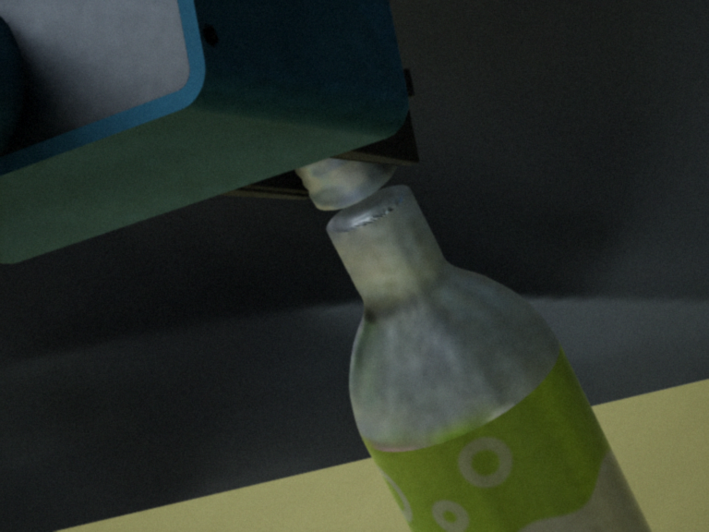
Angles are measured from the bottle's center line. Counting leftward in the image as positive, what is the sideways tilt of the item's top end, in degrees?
4.5°
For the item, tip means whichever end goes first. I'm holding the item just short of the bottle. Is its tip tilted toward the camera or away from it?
Away from the camera.
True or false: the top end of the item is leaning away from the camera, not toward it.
False
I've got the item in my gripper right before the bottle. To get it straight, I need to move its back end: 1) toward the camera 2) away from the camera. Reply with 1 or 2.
2
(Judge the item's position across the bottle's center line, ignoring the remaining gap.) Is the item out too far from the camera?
Yes
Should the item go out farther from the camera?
No
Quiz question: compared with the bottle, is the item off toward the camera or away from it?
Away from it
